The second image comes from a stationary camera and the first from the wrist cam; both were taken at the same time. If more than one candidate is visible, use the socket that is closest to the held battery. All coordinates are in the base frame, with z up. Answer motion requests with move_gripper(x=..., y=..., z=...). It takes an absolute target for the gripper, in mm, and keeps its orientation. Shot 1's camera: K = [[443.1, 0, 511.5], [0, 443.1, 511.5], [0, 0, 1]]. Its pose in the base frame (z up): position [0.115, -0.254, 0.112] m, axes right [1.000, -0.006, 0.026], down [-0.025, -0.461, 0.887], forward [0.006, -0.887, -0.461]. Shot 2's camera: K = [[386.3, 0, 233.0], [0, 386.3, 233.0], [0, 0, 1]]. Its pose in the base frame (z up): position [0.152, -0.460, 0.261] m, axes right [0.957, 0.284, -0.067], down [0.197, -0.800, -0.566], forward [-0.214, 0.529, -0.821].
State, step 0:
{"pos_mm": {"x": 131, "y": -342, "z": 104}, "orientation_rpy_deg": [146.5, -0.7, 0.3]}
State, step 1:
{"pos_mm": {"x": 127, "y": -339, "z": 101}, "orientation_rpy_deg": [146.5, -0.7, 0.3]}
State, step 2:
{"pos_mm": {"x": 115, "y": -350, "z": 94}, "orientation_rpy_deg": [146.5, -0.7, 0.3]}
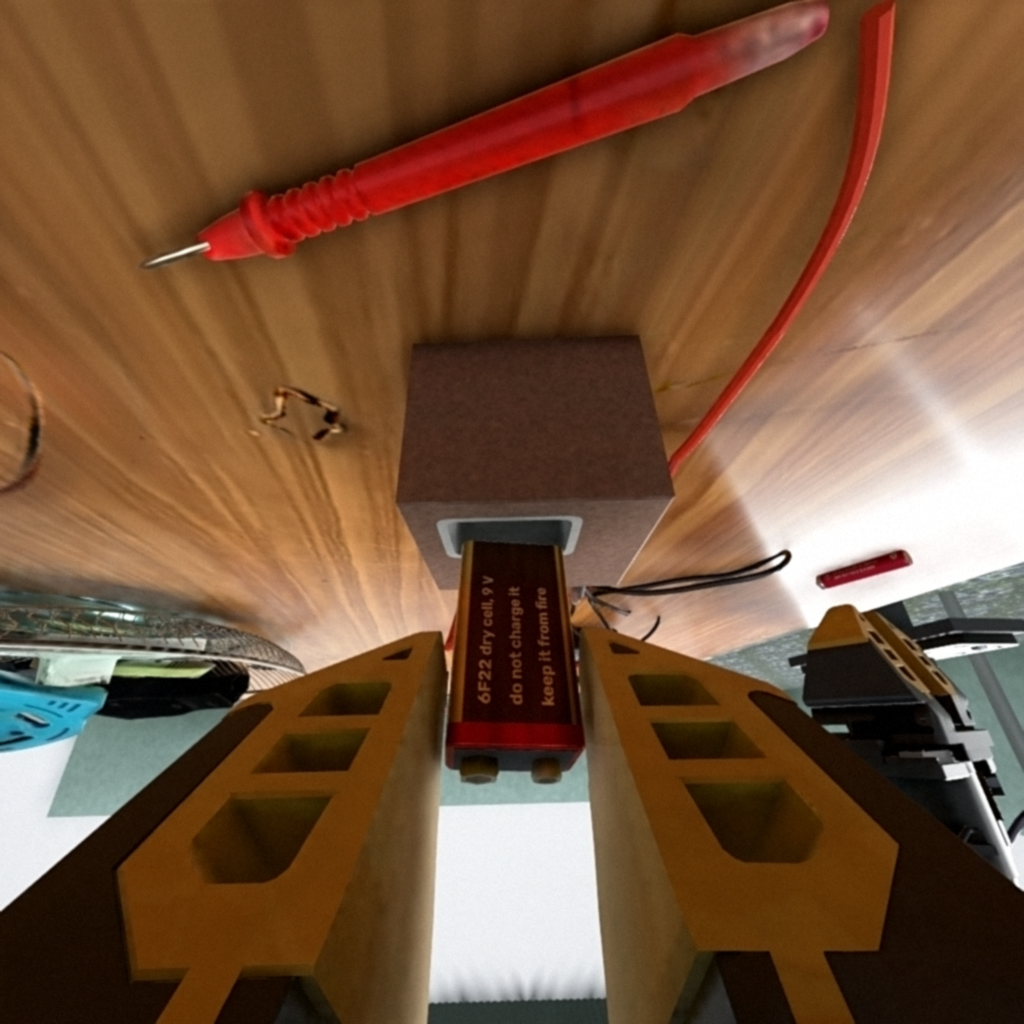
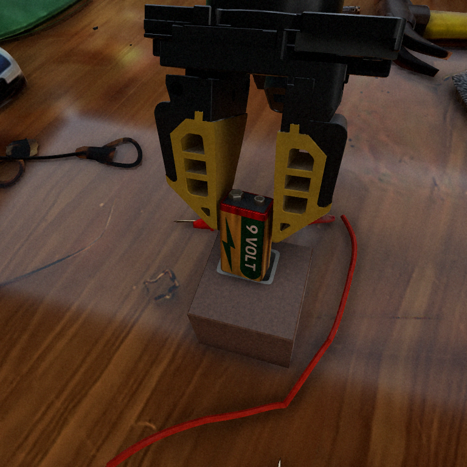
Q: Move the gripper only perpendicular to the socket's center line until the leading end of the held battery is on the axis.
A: move_gripper(x=115, y=-344, z=94)

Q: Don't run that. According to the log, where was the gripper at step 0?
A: {"x": 131, "y": -342, "z": 104}

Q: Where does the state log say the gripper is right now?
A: {"x": 115, "y": -350, "z": 94}

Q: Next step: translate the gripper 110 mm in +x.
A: move_gripper(x=225, y=-350, z=94)
